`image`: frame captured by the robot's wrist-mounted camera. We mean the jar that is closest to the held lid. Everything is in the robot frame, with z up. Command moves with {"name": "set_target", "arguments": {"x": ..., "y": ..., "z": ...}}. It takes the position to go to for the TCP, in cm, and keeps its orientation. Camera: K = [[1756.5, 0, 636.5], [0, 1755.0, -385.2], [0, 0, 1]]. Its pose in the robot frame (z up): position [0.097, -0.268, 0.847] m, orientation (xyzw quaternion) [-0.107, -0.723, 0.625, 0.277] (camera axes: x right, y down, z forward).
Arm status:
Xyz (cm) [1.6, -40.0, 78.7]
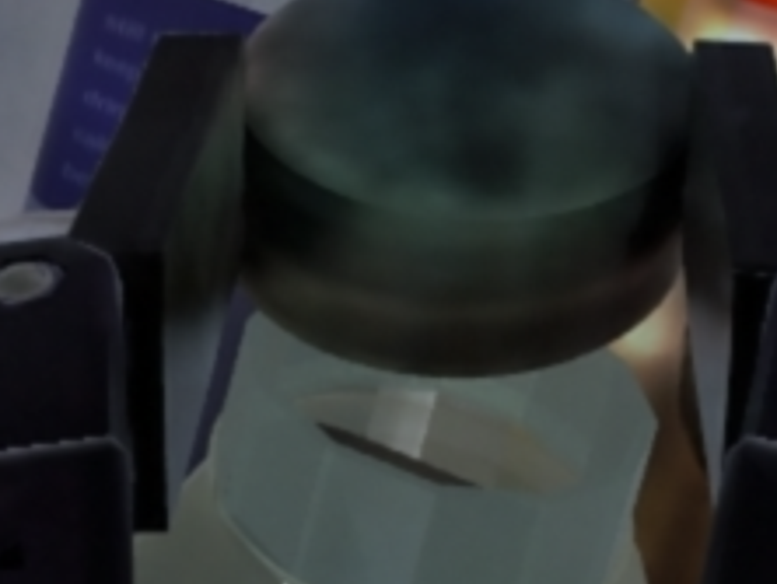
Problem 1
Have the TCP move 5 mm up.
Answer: {"name": "set_target", "arguments": {"x": 1.6, "y": -40.0, "z": 79.2}}
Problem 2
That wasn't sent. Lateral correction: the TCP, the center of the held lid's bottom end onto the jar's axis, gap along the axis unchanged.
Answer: {"name": "set_target", "arguments": {"x": 1.6, "y": -39.3, "z": 78.7}}
